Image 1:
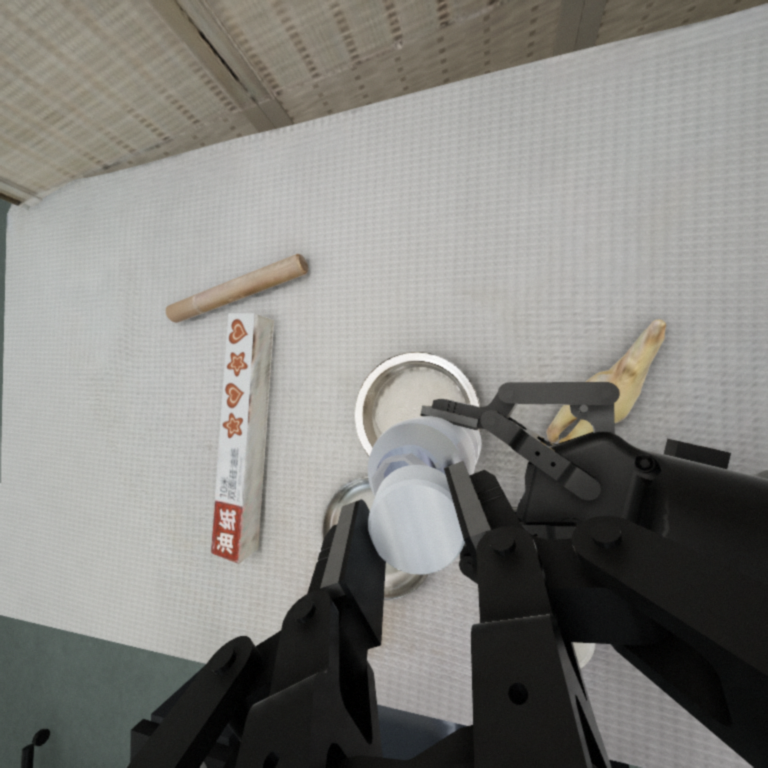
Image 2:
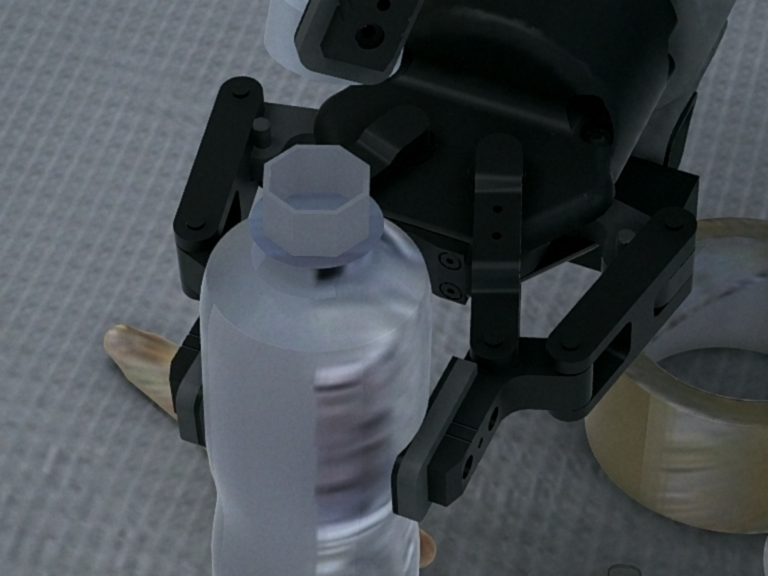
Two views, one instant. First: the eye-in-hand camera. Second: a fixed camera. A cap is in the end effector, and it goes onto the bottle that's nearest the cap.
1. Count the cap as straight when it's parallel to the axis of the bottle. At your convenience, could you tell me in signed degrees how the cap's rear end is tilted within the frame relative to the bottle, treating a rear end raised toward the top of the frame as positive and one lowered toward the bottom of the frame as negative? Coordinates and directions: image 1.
-7°
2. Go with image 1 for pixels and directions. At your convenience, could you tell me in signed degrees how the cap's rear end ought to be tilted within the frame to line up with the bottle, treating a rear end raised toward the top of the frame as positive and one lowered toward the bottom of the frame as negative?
+7°
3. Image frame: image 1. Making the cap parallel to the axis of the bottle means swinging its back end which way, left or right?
Left
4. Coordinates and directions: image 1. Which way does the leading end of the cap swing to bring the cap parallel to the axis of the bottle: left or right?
Right
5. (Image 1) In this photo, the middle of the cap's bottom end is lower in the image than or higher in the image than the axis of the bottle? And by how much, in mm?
Lower, 0.4 mm
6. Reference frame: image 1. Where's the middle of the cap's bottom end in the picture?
(418, 507)
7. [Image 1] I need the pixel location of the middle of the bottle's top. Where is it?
(398, 486)
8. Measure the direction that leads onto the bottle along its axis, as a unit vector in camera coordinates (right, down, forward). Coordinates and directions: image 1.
[0.31, 0.04, 0.95]
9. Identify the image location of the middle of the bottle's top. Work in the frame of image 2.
(316, 178)
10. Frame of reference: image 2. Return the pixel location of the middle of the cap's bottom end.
(332, 49)
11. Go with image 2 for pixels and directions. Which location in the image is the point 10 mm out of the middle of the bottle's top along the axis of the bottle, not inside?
(316, 144)
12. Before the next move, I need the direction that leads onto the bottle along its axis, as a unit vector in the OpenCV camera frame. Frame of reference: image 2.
[-0.02, 0.74, 0.68]
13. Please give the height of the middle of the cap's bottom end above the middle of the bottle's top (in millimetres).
26.3 mm
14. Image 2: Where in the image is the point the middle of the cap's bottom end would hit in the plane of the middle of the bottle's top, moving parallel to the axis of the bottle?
(331, 139)
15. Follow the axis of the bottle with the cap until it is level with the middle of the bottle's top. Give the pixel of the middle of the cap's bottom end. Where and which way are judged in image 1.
(431, 489)
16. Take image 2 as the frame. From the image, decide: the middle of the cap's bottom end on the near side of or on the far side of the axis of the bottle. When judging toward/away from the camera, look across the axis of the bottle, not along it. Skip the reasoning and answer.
Far side
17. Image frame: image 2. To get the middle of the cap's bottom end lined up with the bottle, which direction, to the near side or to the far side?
Near side
